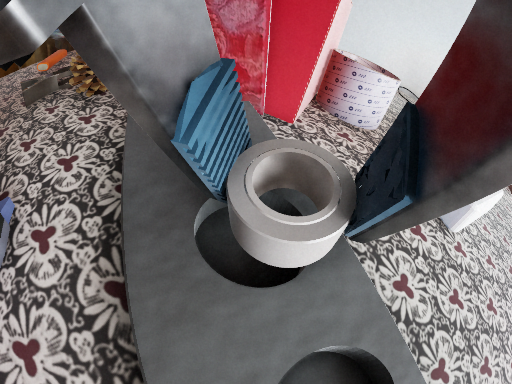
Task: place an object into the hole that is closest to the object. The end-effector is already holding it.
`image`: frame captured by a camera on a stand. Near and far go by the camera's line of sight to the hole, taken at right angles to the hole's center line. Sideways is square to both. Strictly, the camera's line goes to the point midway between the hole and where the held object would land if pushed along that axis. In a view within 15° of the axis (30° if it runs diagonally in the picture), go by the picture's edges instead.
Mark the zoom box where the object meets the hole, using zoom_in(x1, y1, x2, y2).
zoom_in(150, 90, 440, 380)
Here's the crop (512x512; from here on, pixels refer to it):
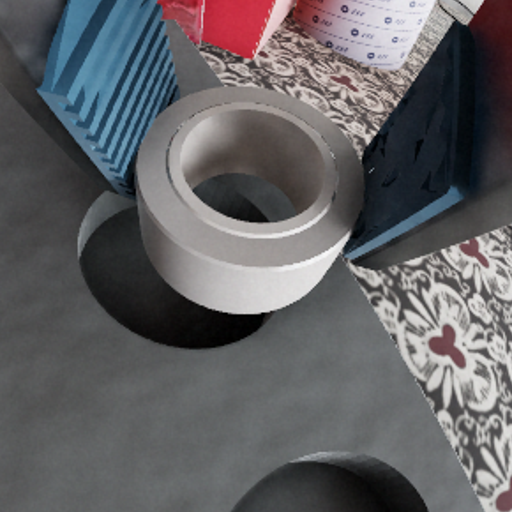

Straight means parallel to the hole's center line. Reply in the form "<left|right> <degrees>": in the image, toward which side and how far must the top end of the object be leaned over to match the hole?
right 7

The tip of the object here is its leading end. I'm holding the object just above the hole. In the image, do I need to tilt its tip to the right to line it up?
No

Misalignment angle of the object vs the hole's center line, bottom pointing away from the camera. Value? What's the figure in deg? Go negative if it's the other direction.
11

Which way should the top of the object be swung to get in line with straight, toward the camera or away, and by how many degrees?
Away from the camera, 11°

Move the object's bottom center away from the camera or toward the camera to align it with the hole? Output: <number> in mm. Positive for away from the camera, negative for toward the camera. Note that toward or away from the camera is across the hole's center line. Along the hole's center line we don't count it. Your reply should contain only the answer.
-6.6
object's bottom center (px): x=240, y=220
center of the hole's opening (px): x=186, y=248
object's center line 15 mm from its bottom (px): x=251, y=174
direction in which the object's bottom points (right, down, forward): [-0.03, 0.61, 0.79]
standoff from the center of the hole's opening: 6.6 mm
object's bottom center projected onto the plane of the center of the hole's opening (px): x=230, y=240
